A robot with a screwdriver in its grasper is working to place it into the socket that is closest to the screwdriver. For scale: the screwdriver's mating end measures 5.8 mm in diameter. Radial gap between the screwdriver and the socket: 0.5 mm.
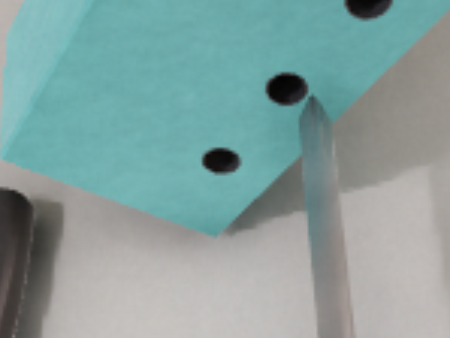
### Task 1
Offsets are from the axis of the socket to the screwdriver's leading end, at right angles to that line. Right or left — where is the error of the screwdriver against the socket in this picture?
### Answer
Right
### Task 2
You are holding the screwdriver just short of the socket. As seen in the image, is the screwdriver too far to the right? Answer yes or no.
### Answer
Yes
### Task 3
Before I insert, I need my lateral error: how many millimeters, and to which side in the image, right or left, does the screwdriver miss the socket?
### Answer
4 mm, right
